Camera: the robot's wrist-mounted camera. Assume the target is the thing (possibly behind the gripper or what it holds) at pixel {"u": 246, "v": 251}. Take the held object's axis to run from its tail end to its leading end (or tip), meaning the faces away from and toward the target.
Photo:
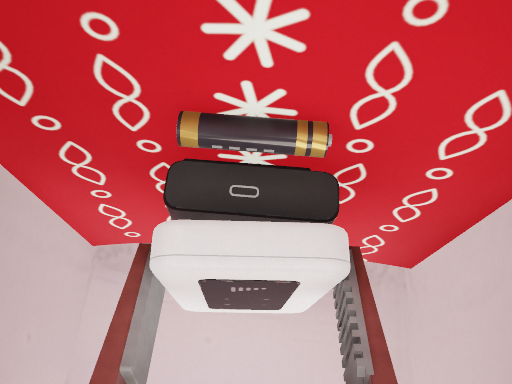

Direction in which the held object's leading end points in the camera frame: [0.01, -0.92, 0.39]
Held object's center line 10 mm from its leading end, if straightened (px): (245, 286)
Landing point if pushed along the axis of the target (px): (248, 248)

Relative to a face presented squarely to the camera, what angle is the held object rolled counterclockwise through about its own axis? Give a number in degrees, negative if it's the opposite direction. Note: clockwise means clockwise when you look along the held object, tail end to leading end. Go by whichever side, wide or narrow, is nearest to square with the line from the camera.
-1

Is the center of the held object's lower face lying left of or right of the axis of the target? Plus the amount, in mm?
0.6 mm right

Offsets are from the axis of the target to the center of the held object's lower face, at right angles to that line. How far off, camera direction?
3.5 mm too close to the camera.

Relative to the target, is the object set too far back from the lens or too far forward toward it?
Too far forward toward the lens, 3.5 mm.

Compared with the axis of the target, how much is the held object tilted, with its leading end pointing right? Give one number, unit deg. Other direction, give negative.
-4

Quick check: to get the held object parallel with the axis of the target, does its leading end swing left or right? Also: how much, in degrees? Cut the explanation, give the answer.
4 degrees right

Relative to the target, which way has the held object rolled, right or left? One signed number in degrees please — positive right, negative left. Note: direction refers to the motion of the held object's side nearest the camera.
1
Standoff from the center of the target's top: 4.6 mm
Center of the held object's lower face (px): (247, 260)

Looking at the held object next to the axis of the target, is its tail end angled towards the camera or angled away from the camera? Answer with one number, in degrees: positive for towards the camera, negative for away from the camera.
-1
